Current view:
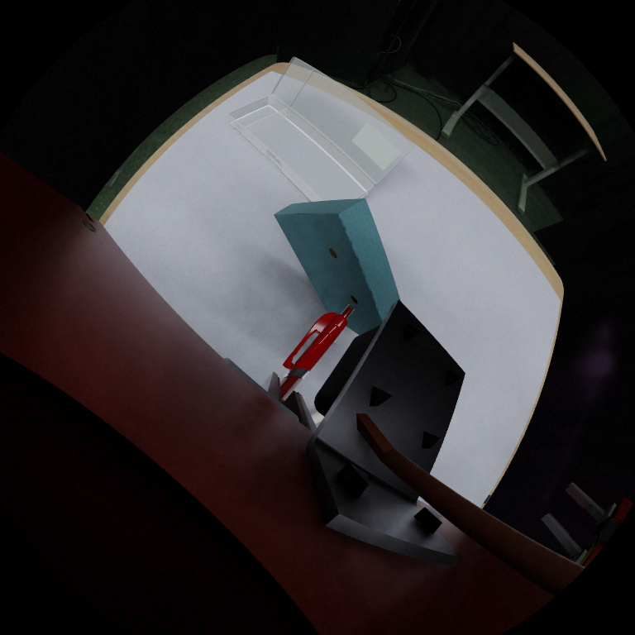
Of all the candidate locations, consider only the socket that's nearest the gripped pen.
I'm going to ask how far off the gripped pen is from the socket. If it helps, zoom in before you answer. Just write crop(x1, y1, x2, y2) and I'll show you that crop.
crop(290, 250, 390, 350)
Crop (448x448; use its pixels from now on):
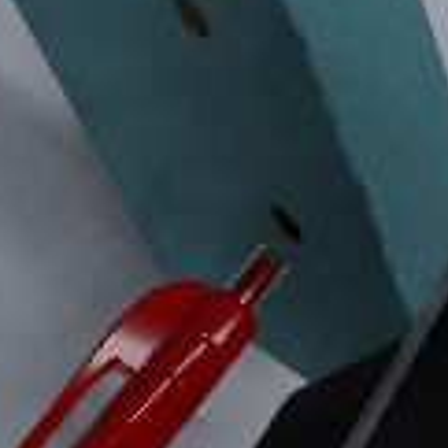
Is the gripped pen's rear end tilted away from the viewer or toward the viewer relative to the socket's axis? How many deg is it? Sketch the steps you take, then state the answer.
If it were straight, the gripped pen would be seen about 71° from end-on
It's seen about 65° from end-on
Its rear end leans 71 - 65 = 6° toward the viewer, so its leading end points away from the viewer
Answer: 6 degrees toward
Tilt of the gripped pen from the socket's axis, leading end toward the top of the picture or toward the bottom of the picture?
Up
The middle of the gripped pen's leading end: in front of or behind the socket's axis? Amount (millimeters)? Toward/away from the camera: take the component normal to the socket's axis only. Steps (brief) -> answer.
Leading end at (278, 252), socket at (286, 224)
Gap along the axis ≈ 4.6 mm
Pushed straight in, it lands at (300, 234)
Its miss has a component of 4.0 px toward the viewer
Scale that way ≈ 2.17 px/mm
Offset = 4.0 / 2.17 = 1.8 mm
Answer: 1.8 mm in front
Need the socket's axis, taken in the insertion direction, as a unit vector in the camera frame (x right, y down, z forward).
[0.78, -0.60, 0.19]
